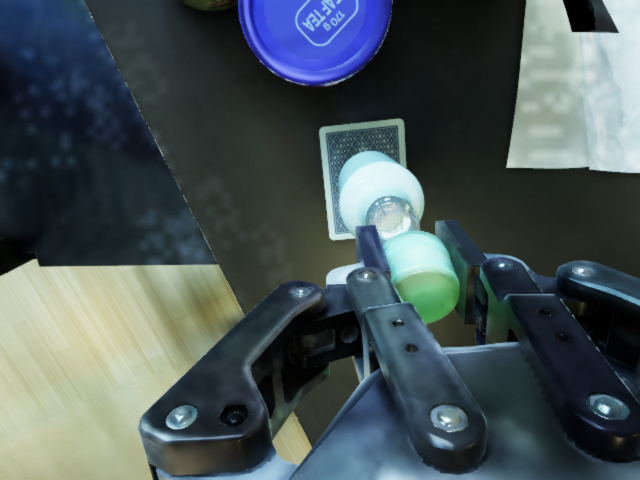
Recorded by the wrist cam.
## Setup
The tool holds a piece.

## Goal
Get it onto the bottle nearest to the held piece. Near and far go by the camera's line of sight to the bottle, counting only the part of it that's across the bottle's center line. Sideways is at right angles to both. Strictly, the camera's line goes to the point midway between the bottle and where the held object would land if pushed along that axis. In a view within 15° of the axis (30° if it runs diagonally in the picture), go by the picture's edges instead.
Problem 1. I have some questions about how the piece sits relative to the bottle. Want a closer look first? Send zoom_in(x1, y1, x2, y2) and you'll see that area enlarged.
zoom_in(310, 180, 450, 320)
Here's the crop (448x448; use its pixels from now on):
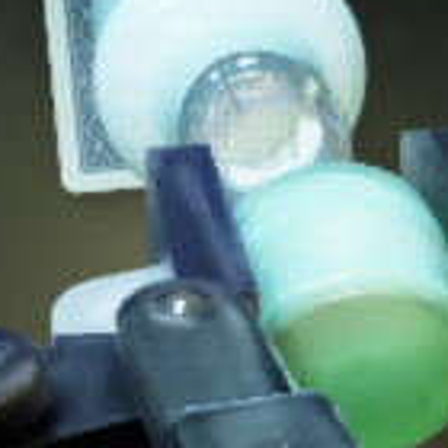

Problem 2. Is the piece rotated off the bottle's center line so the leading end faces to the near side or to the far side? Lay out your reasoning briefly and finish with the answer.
Leading end at (323, 259)
20 mm back along its center line: (360, 374)
If it were straight, that would be at (356, 321)
The difference has a component of 52.6 px to the far side
At about 9.47 px/mm, that's 52.6 / 9.47 = 5.6 mm
Its back end leans asin(5.6 / 20) = 16° that way, so its leading end points to the near side
Answer: Near side

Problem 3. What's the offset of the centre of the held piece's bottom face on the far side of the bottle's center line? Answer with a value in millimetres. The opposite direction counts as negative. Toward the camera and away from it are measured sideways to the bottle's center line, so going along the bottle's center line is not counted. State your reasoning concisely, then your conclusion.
Leading end at (323, 259), bottle at (280, 173)
Gap along the axis ≈ 32.4 mm
Pushed straight on, it lands at (283, 184)
Its miss has a component of 12.0 px to the far side
Scale that way ≈ 7.26 px/mm
Offset = 12.0 / 7.26 = 1.7 mm
Answer: 1.7
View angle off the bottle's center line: 16 deg
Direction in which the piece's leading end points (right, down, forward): [-0.01, -0.53, 0.85]
